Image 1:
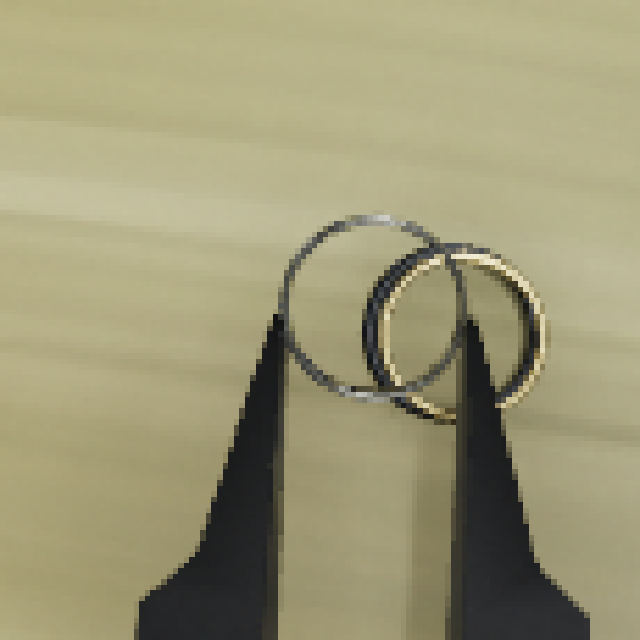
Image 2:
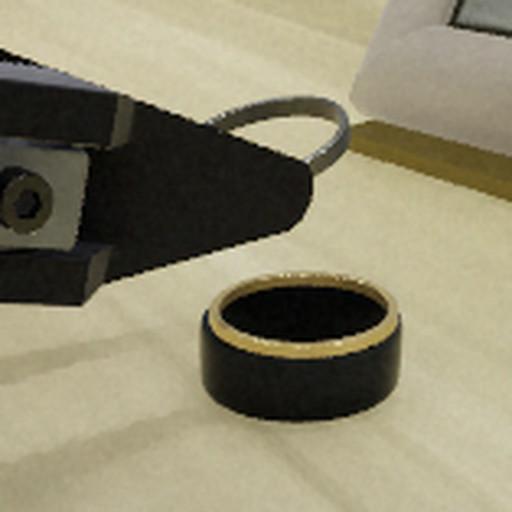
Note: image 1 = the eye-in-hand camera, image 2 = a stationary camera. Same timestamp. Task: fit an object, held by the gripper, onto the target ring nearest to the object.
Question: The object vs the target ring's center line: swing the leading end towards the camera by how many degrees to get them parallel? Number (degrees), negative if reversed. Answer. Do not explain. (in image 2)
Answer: 8

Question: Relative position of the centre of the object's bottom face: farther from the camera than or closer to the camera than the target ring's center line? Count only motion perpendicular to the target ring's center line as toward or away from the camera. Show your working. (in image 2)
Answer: Leading end at (260, 157), target ring at (303, 305)
Gap along the axis ≈ 14.0 mm
Pushed straight on, it lands at (260, 270)
Its miss has a component of 35.4 px farther from the camera
Scale that way ≈ 3.29 px/mm
Offset = 35.4 / 3.29 = 10.8 mm
Answer: farther

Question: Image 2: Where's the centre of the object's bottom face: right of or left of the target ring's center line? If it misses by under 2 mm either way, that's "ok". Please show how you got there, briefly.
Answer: Leading end at (260, 157), target ring at (303, 305)
Gap along the axis ≈ 14.0 mm
Pushed straight on, it lands at (260, 270)
Its miss has a component of 42.8 px left
Scale that way ≈ 8.62 px/mm
Offset = 42.8 / 8.62 = 5.0 mm
Answer: left

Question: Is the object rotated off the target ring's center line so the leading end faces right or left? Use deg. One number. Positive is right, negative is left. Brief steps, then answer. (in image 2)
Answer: Leading end at (260, 157)
10 mm back along its center line: (242, 76)
If it were straight, that would be at (260, 69)
The difference has a component of 18.3 px left
At about 9.04 px/mm, that's 18.3 / 9.04 = 2.0 mm
Its rear end leans asin(2.0 / 10) = 12° that way, so its leading end points right
Answer: 12
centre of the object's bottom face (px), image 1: (373, 306)
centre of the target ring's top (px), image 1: (464, 336)
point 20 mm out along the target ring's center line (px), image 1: (482, 326)
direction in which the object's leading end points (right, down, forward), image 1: [0.11, -0.22, 0.97]
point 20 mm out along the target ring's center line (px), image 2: (306, 131)
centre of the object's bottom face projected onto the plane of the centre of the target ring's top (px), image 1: (372, 314)
